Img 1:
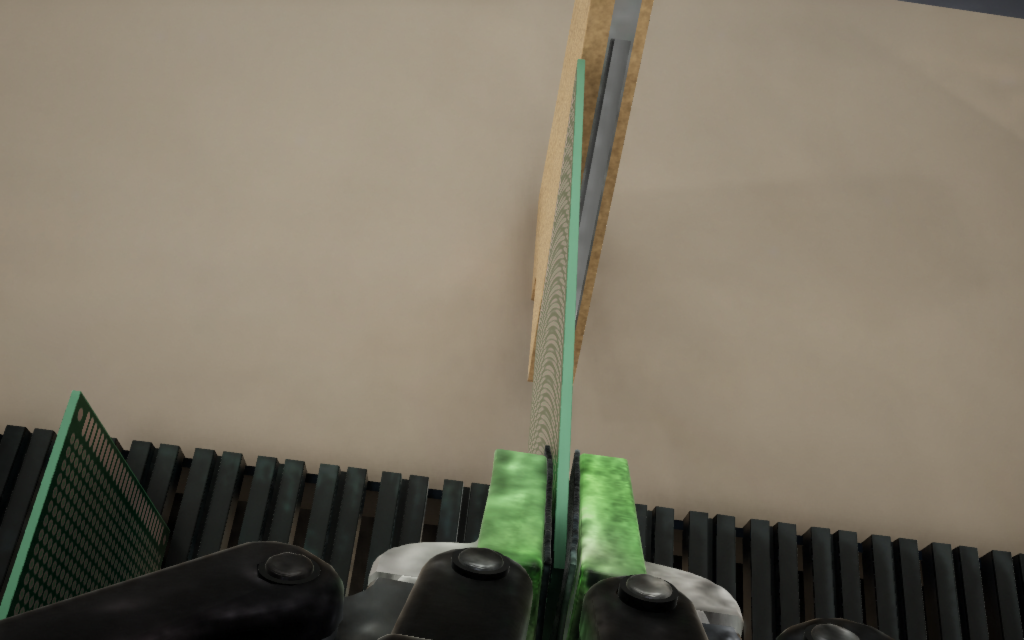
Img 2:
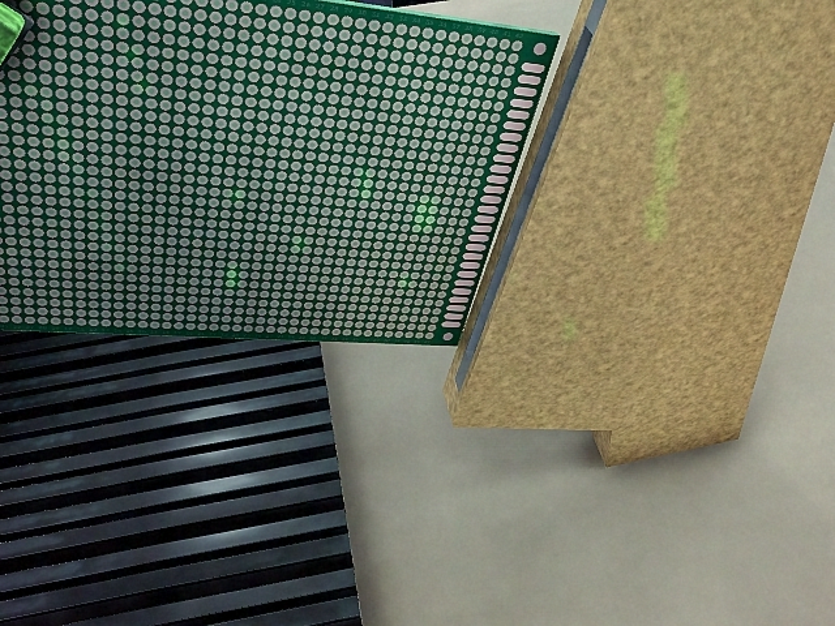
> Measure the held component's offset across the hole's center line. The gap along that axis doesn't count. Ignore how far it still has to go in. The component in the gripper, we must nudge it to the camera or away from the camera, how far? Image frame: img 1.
To the camera, 2.3 mm.

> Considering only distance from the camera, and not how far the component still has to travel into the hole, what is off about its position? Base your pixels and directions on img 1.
It is too far from the camera

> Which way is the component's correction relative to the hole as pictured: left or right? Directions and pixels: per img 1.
Right
